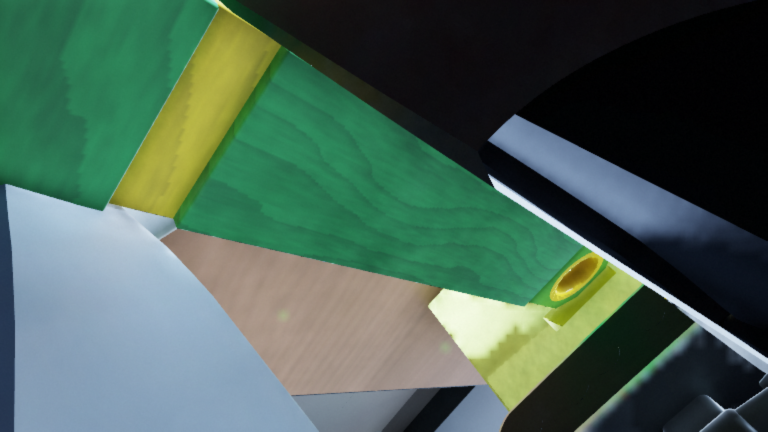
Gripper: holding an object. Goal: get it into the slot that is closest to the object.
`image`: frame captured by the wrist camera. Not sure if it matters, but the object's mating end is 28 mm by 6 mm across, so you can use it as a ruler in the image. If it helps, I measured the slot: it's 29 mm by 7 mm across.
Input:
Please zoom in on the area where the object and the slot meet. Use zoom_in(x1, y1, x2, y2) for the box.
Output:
zoom_in(420, 140, 690, 410)
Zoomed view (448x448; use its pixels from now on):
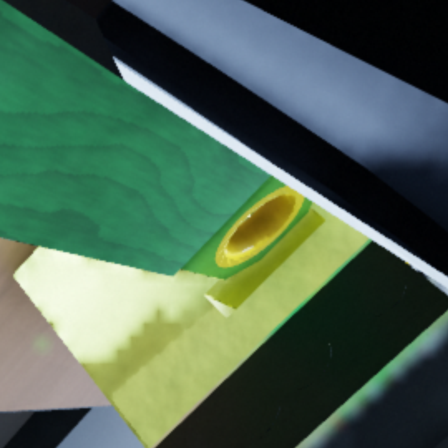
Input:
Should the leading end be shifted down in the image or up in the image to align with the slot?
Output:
down
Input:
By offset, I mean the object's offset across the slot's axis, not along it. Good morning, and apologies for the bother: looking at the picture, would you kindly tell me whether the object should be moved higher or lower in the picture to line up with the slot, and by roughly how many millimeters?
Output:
Lower, by 5.5 mm
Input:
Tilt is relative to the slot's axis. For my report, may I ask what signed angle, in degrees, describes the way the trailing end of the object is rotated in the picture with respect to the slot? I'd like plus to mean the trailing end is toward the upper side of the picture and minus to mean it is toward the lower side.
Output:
-4°
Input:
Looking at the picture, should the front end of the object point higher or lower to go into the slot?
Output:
lower
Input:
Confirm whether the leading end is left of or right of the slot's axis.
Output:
right
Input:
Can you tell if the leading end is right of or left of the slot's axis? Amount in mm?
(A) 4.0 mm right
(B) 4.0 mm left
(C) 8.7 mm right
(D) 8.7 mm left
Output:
A
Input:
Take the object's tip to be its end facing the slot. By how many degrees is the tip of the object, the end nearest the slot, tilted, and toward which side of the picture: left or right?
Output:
3° to the right
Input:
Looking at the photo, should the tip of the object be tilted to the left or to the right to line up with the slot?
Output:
To the left.
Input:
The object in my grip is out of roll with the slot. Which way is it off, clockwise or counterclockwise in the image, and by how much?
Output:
Clockwise, by 2°.
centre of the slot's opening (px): (263, 258)
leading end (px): (273, 226)
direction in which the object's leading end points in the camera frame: [0.64, 0.23, 0.73]
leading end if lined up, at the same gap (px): (258, 255)
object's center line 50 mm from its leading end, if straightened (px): (180, 158)
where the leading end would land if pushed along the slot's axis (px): (278, 230)
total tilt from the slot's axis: 5°
